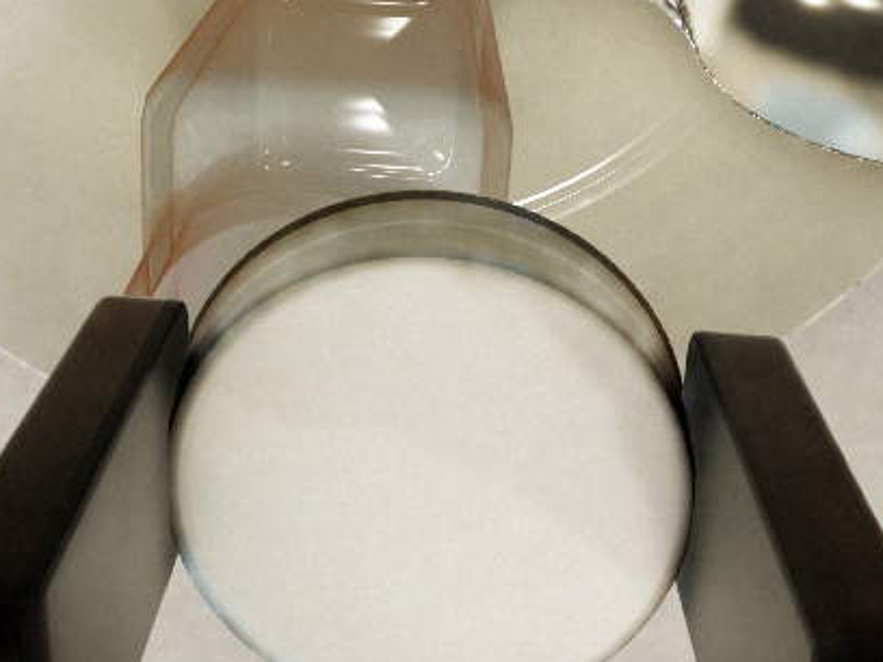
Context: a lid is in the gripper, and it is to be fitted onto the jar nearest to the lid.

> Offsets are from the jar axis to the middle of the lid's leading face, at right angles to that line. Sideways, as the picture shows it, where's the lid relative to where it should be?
Too far right
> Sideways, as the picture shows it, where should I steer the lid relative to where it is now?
Further left
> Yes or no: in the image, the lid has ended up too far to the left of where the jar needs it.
No
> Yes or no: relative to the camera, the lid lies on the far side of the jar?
No
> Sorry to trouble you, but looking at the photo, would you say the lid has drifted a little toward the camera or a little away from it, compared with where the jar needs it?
toward
